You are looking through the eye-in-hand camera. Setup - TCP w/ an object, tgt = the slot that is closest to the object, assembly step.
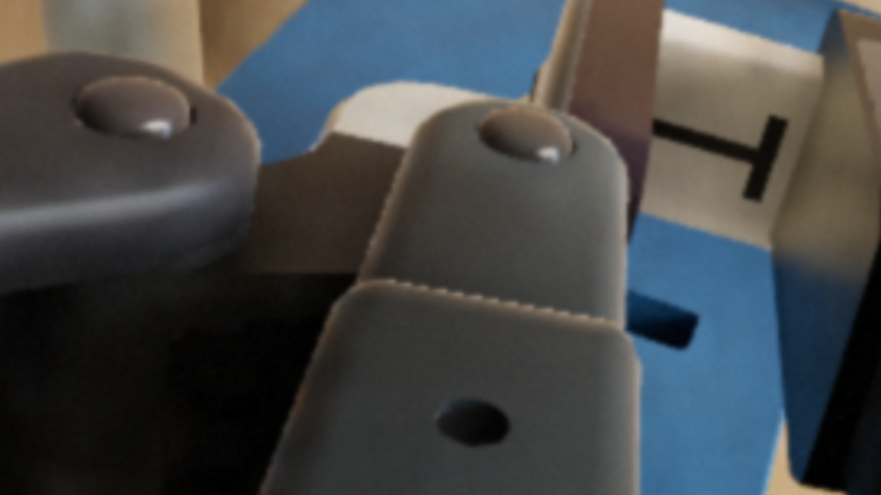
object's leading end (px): [687, 215]
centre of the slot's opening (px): [595, 298]
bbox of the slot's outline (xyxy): [486, 246, 700, 353]
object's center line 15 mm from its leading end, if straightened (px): [731, 82]
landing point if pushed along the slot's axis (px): [645, 343]
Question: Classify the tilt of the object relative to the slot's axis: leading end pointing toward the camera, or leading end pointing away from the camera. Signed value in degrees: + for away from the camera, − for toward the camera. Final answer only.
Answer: 0
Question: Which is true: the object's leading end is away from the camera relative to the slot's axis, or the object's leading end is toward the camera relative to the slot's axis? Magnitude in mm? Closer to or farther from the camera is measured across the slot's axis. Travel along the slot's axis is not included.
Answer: toward, 3.9 mm
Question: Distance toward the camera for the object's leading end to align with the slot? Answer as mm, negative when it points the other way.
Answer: -3.9
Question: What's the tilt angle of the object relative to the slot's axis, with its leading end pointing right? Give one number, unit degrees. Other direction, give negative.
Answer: 1
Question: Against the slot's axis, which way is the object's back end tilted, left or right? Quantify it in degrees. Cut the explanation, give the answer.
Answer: left, 1 degree
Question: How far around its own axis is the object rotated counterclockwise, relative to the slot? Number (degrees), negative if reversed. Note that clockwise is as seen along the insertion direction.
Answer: 5
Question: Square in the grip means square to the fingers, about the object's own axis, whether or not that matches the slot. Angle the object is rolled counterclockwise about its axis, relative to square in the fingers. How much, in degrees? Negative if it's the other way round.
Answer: -6
